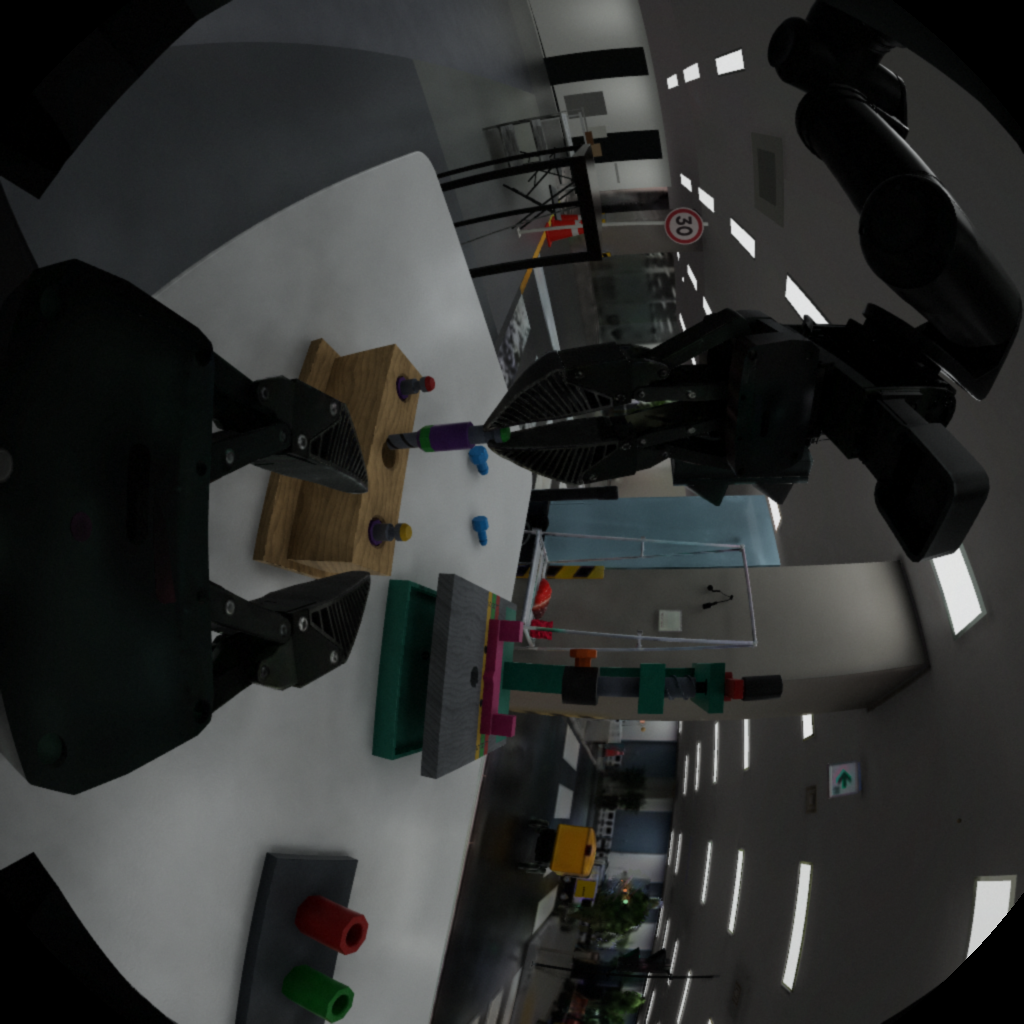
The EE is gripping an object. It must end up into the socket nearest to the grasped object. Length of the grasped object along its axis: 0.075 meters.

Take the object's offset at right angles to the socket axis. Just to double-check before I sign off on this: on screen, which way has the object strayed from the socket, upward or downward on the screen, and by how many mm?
Upward, 7.5 mm
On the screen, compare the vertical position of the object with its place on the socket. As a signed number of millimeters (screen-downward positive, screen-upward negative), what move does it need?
+7.5 mm
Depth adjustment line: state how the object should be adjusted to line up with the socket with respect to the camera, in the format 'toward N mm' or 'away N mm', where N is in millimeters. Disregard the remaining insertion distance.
away 5.4 mm
